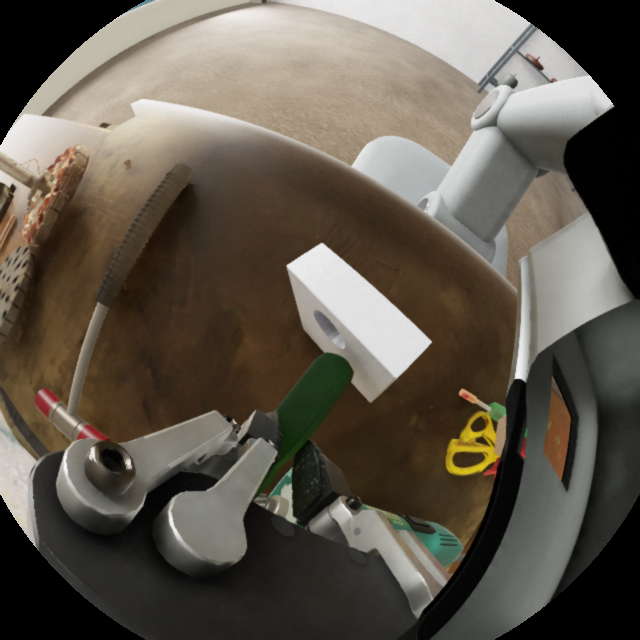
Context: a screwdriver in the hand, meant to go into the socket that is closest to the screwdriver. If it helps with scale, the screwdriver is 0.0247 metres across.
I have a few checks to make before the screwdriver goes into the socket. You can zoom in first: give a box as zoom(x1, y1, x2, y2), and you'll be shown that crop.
zoom(230, 260, 440, 470)
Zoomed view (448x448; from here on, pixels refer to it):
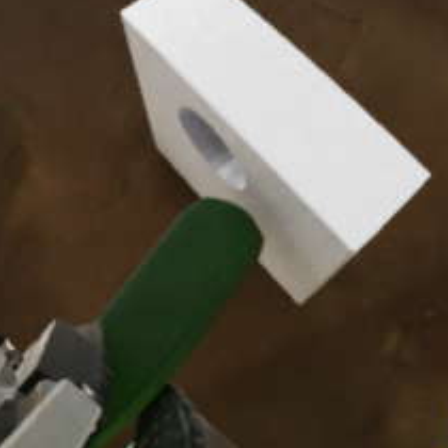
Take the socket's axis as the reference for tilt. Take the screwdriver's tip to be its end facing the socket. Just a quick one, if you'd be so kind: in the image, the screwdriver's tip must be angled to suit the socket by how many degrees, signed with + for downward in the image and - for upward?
+11°
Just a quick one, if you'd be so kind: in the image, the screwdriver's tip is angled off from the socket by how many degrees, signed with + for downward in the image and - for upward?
-11°
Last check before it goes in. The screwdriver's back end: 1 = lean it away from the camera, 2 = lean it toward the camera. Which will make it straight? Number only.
1
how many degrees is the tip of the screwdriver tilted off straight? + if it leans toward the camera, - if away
-11°
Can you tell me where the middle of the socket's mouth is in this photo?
(210, 148)
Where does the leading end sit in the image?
(238, 215)
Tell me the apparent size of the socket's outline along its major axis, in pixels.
104
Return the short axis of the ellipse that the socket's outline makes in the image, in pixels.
26
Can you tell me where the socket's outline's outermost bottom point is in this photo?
(243, 188)
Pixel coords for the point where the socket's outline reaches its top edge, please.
(178, 108)
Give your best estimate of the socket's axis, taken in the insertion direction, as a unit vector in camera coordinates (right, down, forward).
[0.77, -0.59, 0.25]
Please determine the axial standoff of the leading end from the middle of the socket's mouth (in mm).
5.5
